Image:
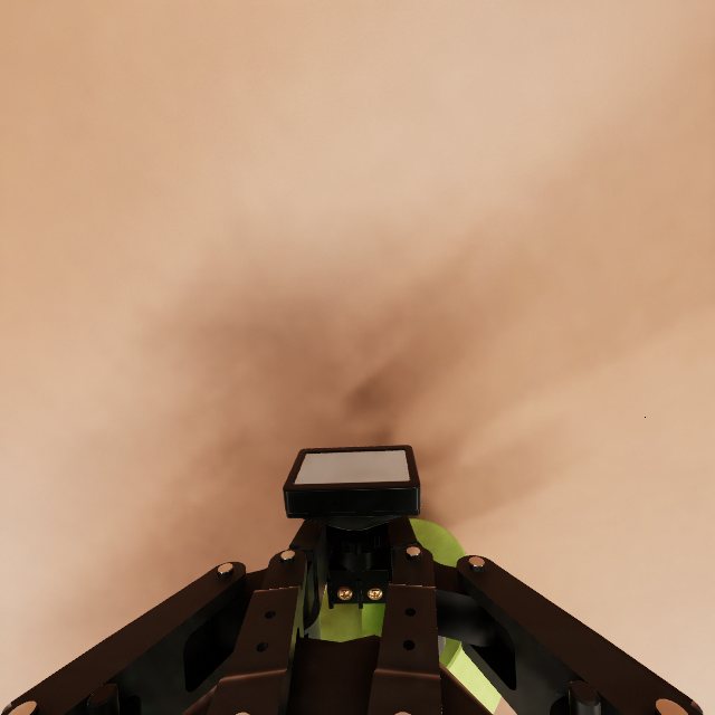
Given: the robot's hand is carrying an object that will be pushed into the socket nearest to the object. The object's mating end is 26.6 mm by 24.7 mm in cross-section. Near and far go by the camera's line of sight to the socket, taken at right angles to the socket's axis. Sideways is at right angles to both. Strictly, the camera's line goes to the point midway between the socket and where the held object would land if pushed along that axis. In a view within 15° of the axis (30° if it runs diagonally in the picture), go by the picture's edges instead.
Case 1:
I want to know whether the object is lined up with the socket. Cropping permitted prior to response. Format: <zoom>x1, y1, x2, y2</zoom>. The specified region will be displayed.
<zoom>190, 375, 530, 715</zoom>
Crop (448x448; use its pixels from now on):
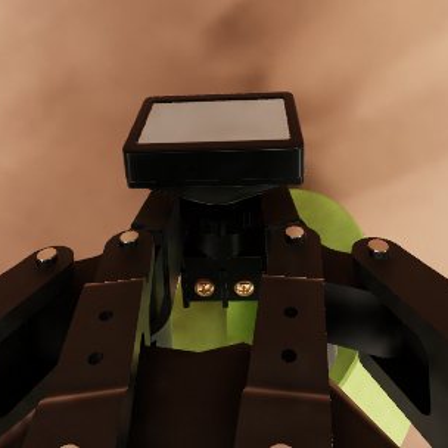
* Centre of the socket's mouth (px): [263, 287]
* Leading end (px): [226, 276]
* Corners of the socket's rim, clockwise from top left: [226, 264], [295, 236], [308, 315], [226, 345]
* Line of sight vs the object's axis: 44 degrees
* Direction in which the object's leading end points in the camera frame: [0.06, 0.98, 0.21]
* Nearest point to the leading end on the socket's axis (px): [249, 270]
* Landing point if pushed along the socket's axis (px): [240, 293]
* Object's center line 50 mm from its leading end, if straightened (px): [145, 176]
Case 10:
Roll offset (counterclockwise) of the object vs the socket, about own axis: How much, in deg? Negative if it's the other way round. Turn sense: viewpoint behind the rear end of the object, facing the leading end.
0
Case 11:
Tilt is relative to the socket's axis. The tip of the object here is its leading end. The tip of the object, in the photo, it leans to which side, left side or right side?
left
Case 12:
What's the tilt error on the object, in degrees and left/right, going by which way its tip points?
27° left
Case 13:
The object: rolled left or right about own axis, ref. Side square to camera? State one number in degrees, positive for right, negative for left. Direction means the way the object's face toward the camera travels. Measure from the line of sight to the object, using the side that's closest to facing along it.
-6
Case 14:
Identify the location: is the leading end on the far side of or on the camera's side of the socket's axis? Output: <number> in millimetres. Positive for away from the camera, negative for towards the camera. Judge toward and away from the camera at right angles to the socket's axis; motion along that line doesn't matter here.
5.6
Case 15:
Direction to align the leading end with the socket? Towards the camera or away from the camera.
Towards
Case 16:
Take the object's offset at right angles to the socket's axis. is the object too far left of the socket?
yes
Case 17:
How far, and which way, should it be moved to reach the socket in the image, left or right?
6.8 mm right
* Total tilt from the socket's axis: 27 degrees
